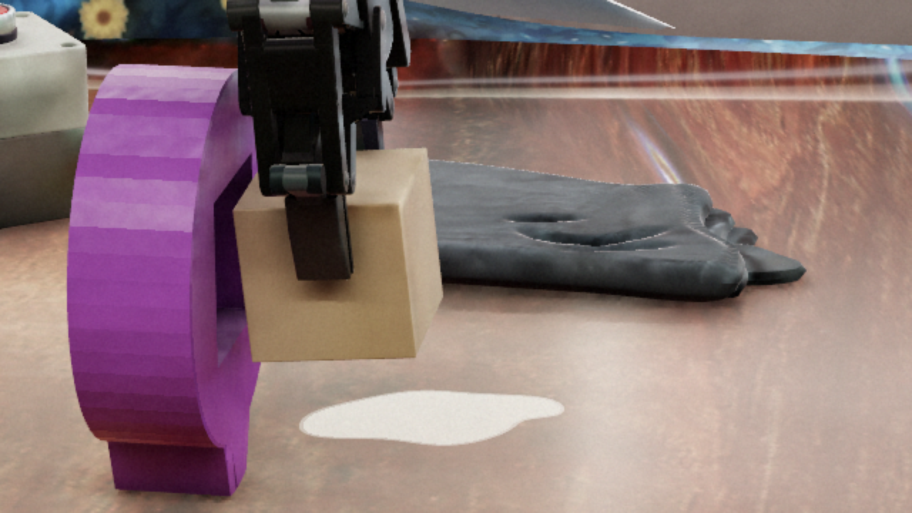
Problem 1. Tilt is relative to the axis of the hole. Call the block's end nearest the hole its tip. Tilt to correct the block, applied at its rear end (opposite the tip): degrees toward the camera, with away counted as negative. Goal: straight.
-2°

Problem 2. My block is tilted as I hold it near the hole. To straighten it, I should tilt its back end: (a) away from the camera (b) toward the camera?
a

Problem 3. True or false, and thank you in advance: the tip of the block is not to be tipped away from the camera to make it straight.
True

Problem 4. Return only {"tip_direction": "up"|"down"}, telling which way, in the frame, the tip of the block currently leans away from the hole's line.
{"tip_direction": "down"}

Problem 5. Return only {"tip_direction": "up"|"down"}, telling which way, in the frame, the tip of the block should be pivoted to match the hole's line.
{"tip_direction": "up"}

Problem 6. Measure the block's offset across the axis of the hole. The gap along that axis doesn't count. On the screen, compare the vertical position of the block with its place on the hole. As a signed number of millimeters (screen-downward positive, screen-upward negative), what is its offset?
-1.0 mm

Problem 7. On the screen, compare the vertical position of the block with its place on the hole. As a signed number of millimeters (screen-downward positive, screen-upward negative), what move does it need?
+1.0 mm

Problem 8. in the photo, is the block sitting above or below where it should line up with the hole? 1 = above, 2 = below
1
